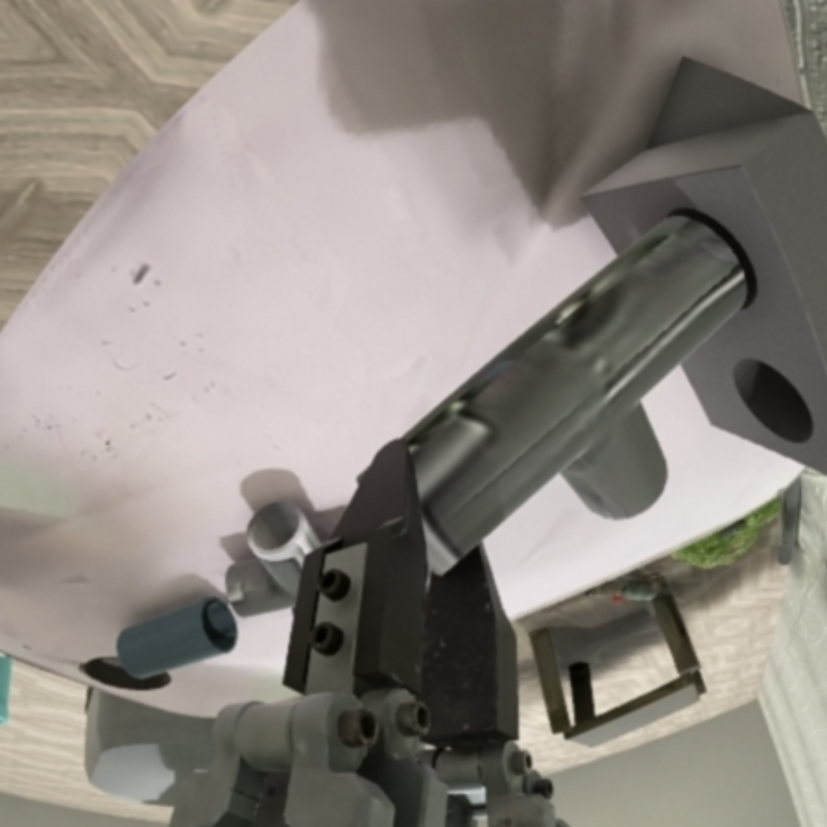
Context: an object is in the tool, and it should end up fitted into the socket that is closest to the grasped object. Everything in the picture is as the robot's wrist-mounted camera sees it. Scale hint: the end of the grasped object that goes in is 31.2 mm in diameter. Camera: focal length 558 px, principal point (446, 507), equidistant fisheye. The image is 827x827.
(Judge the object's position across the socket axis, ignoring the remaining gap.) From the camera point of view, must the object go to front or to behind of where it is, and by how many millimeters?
To front, 3.3 mm
